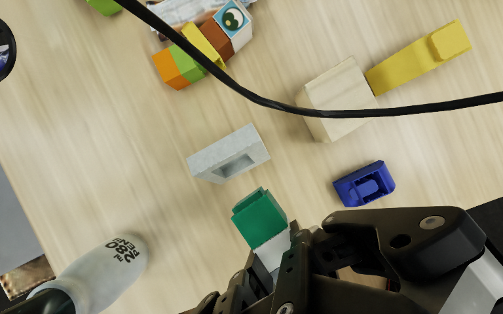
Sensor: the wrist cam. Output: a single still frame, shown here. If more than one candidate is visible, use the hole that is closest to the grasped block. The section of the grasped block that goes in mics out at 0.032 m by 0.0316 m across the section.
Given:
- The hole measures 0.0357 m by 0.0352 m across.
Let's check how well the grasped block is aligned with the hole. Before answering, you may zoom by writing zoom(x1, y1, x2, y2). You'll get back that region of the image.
zoom(110, 114, 310, 314)
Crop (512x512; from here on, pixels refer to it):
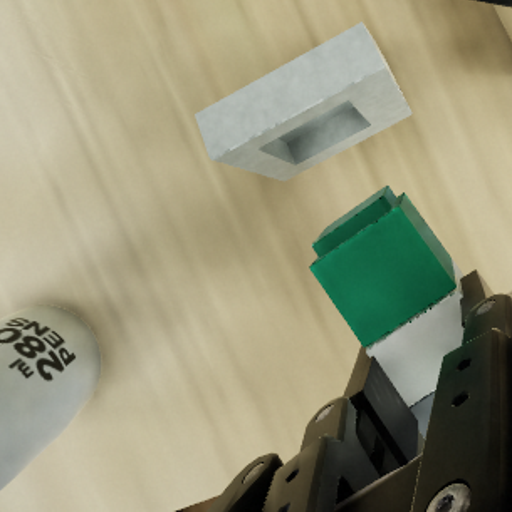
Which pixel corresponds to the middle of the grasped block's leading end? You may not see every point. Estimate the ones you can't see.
[351, 212]
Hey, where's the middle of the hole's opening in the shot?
[319, 136]
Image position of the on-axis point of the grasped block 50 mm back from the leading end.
[444, 347]
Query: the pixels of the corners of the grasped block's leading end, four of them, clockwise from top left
[326, 226], [389, 183], [382, 196], [307, 247]
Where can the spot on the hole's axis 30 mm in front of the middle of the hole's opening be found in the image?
[351, 210]
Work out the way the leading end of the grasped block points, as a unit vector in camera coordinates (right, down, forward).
[-0.58, -0.81, 0.09]
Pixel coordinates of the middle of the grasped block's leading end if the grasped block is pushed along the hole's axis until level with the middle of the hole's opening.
[312, 124]
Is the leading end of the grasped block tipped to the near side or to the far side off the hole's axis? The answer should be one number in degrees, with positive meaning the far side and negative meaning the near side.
-14
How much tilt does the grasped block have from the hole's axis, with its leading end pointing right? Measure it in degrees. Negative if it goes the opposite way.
-11
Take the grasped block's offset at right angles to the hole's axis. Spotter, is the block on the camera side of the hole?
Yes
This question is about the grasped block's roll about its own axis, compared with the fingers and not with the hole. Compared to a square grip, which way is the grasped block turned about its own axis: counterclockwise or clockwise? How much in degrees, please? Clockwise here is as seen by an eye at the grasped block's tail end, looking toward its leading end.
counterclockwise, 1°
